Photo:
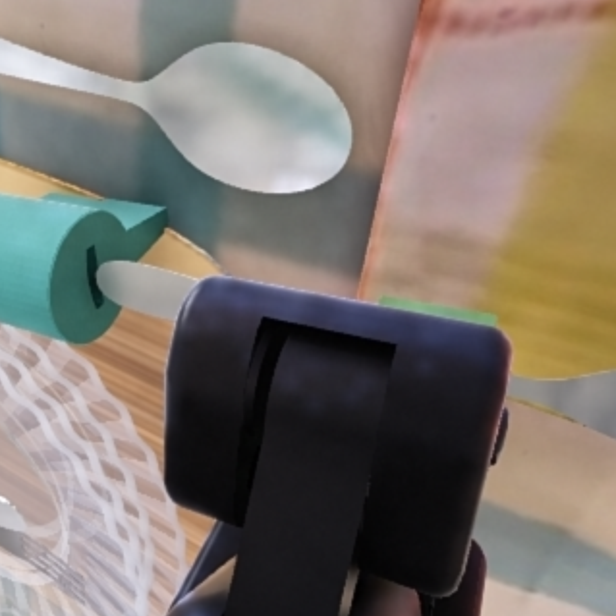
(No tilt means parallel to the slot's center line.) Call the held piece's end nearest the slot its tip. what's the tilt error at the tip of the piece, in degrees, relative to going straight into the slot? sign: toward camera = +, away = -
+5°
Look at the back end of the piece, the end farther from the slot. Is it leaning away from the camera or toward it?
Away
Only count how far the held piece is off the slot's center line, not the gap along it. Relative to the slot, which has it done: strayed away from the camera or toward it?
toward
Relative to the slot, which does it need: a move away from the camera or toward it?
away
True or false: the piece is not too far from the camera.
True
